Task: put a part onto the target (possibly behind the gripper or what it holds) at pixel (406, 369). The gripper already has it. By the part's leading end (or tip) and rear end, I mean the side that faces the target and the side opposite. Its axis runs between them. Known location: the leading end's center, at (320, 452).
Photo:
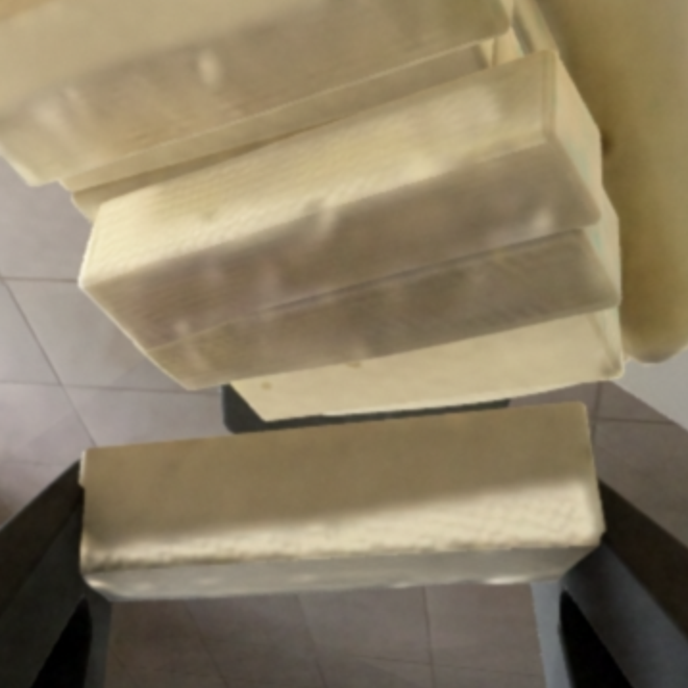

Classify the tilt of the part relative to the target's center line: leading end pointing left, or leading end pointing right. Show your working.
Leading end at (320, 452)
10 mm back along its center line: (322, 550)
If it were straight, that would be at (305, 542)
The difference has a component of 17.4 px right
At about 10.3 px/mm, that's 17.4 / 10.3 = 1.7 mm
Its rear end leans asin(1.7 / 10) = 10° that way, so its leading end points left
So: Left

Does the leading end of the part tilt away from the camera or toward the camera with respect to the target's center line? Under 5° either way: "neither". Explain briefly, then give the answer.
If it were straight, the part would be seen about 61° from end-on
It's seen about 72° from end-on
Its rear end leans 72 - 61 = 11° away from the camera, so its leading end points toward the camera
So: Toward

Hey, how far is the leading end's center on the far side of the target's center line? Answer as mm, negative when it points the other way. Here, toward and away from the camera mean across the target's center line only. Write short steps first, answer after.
Leading end at (320, 452), target at (406, 369)
Gap along the axis ≈ 19.0 mm
Pushed straight on, it lands at (343, 305)
Its miss has a component of 55.0 px toward the camera
Scale that way ≈ 4.93 px/mm
Offset = 55.0 / 4.93 = 11.2 mm
So: -11.2

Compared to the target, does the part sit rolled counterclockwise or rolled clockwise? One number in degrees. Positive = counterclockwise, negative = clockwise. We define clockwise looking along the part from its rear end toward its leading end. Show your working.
Across its leading end, its midline runs from (83, 473) to (583, 428)
Matched to the target, that would run from (112, 488) to (574, 407)
So it's rolled about 14° clockwise
So: -14
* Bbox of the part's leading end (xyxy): [89, 402, 583, 491]
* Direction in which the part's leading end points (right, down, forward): [-0.01, -0.89, 0.46]
